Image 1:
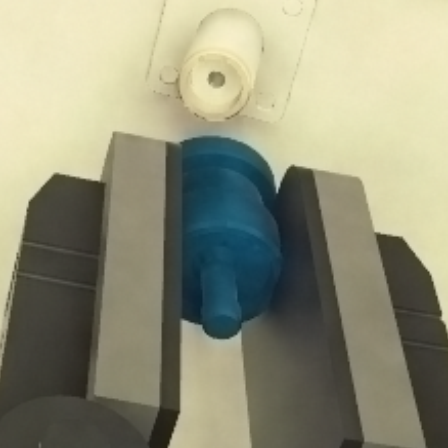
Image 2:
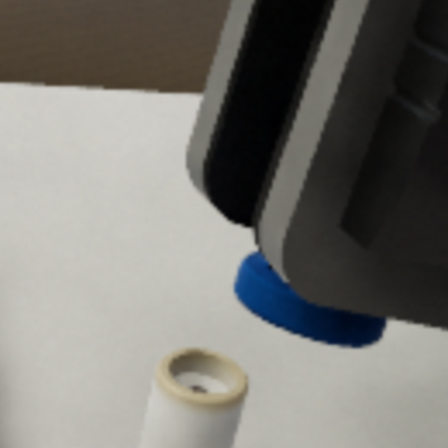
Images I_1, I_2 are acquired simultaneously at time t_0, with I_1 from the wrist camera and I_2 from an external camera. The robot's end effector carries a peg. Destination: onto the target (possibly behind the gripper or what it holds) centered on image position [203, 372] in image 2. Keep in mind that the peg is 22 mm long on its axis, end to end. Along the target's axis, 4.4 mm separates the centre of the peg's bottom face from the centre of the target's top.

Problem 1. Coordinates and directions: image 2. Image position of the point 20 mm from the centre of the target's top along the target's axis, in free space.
[250, 168]

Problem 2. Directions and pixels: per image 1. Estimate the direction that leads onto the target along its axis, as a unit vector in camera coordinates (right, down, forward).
[0.15, -0.32, 0.94]

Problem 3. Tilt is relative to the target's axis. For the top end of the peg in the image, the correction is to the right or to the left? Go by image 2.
left

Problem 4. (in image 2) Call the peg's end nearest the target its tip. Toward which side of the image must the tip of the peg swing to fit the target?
Right

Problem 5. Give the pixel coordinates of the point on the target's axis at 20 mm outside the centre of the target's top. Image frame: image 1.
[194, 162]

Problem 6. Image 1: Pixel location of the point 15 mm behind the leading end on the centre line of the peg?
[216, 278]

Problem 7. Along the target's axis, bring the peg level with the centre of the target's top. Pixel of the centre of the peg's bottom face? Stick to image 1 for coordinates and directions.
[213, 168]

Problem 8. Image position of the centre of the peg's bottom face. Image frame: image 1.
[209, 185]

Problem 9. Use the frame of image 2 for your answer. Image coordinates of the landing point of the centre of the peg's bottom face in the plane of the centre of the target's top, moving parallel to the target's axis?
[294, 357]

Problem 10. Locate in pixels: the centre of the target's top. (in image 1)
[214, 86]

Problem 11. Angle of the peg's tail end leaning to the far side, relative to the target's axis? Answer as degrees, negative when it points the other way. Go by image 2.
13.7

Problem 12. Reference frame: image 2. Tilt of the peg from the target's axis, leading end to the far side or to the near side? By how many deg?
Near side, 13.7 degrees

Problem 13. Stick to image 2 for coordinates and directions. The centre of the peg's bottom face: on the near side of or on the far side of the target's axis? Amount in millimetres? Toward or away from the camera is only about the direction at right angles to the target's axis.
Far side, 6 mm

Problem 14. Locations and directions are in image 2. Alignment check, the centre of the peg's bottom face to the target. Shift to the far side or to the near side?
Near side

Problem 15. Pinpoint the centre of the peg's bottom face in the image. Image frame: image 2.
[305, 316]

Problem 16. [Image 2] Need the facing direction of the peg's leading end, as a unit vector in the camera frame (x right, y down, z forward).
[-0.26, 0.91, 0.32]

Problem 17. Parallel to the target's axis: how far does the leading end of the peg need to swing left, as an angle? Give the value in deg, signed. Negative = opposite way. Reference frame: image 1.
-10.5

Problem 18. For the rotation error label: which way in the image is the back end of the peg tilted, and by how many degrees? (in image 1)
Right, 10.5°
